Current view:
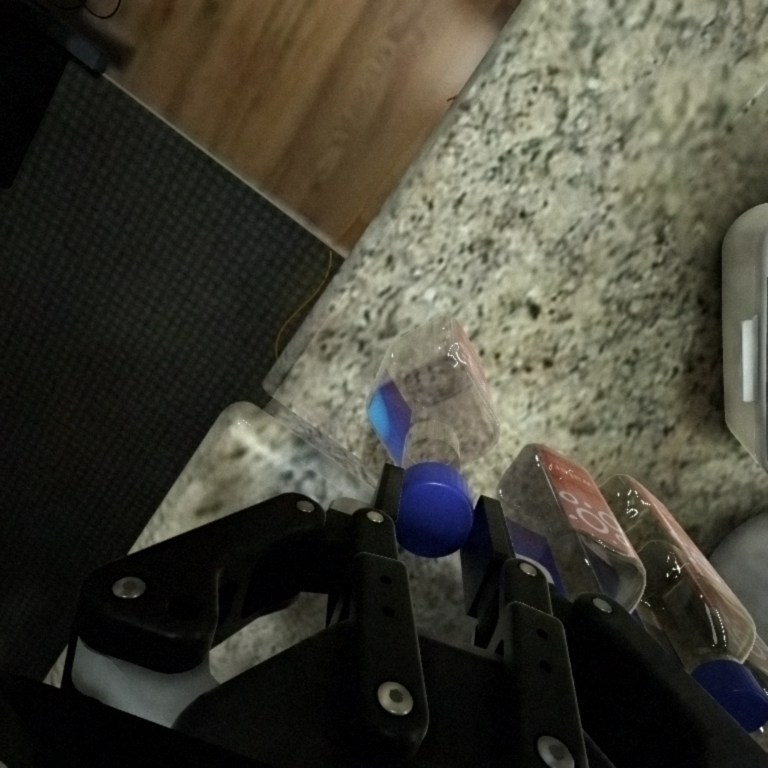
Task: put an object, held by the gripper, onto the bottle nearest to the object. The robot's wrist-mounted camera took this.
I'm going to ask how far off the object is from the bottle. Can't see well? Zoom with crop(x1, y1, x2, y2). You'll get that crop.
crop(340, 390, 520, 570)
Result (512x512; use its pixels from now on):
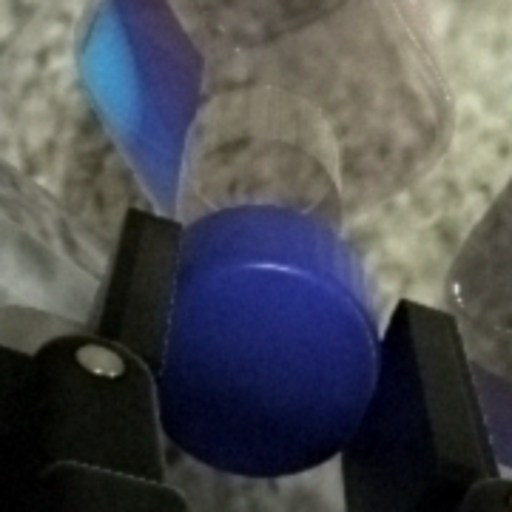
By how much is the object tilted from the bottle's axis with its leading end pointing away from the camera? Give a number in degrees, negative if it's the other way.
7
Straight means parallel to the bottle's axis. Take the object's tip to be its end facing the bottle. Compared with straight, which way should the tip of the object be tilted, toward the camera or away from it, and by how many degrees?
Toward the camera, 7°
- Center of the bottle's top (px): (257, 214)
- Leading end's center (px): (258, 313)
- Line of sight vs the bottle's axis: 27°
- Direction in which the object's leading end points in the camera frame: [0.09, -0.20, 0.98]
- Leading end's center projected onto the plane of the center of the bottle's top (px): (261, 212)
